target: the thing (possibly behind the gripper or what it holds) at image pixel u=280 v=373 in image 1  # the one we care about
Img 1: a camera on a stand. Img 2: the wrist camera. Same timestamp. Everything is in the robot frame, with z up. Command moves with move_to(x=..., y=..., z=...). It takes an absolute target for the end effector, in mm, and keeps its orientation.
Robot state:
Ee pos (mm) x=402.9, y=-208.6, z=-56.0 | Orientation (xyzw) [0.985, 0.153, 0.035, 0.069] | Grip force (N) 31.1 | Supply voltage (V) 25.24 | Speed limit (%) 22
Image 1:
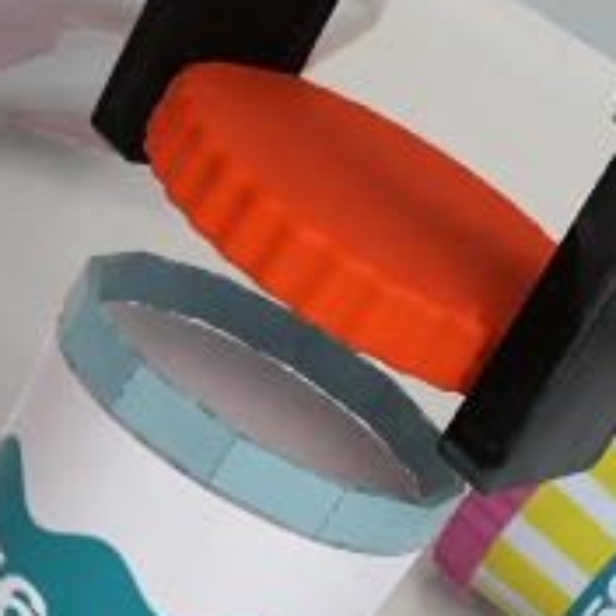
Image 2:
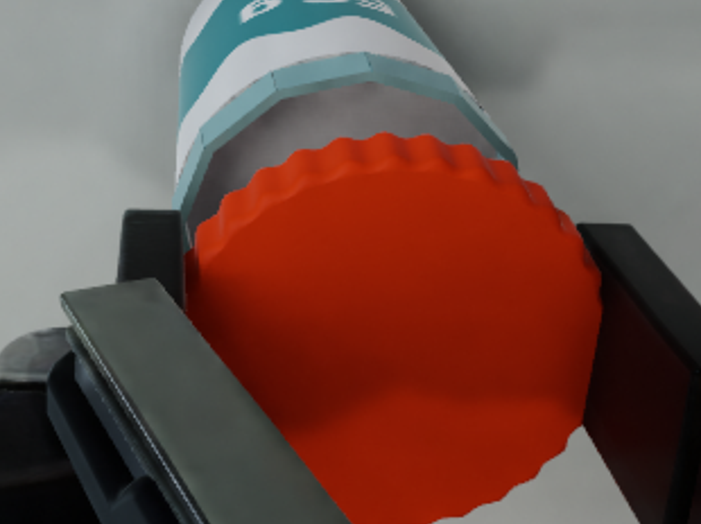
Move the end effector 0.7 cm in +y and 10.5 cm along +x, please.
move_to(x=507.9, y=-201.6, z=-56.0)
